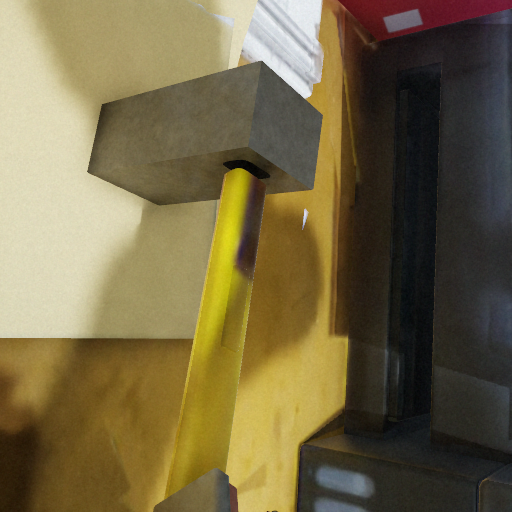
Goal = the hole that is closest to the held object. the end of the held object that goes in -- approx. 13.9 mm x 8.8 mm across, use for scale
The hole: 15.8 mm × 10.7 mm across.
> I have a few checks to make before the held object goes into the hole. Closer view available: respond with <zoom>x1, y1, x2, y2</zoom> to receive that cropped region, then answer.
<zoom>140, 110, 360, 330</zoom>
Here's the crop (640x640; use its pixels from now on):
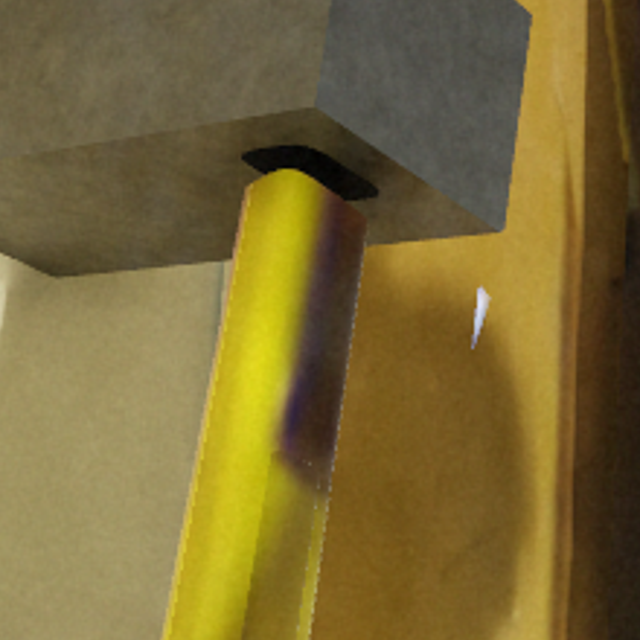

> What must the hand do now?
Tilt the held object's tail end 15° away from the viewer, pivoting on its leading end. Roll it 11° clockwise, as seen from its tail end. Move the held object 2.4 mm toward the viewer. Then guide it straight in.

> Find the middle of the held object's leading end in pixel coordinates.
[309, 193]

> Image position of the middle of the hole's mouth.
[311, 175]

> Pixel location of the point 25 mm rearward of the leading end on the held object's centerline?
[277, 386]

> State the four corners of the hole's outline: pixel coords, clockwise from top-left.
[229, 153], [306, 141], [390, 196], [315, 205]

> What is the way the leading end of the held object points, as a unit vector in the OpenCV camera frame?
[0.13, -0.88, 0.47]

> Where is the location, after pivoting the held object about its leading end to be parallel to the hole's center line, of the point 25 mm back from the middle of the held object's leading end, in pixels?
[275, 408]

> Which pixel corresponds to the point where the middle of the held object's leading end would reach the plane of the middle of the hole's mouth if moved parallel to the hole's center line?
[311, 182]

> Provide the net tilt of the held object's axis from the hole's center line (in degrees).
15
